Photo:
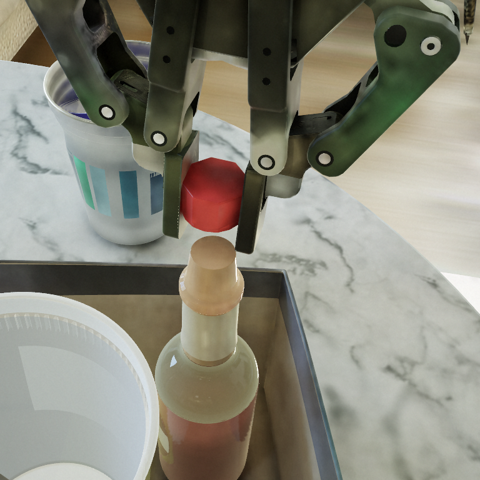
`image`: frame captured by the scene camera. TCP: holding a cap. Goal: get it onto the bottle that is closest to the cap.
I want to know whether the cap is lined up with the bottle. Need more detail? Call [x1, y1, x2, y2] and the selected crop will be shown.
[120, 130, 290, 300]
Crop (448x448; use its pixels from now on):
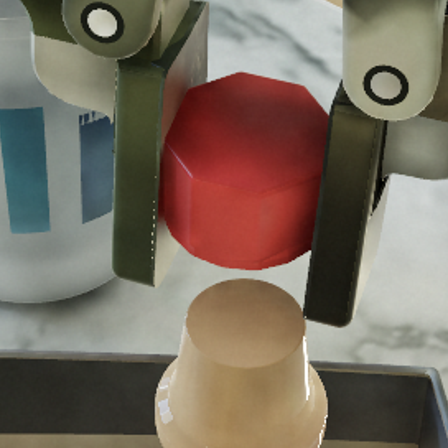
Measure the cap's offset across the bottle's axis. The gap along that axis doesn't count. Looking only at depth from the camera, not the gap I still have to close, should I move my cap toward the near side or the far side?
Toward the near side.
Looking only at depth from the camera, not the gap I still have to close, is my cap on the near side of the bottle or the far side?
It's on the far side.
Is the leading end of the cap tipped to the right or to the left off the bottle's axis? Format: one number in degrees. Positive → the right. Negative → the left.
0
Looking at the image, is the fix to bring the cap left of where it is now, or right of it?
The fix is to bring it right.
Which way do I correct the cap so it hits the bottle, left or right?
right
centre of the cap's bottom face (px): (246, 208)
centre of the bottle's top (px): (245, 321)
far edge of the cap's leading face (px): (249, 149)
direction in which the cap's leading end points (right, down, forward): [-0.07, 0.67, 0.74]
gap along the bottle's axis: 15.6 mm
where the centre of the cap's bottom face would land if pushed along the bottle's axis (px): (242, 283)
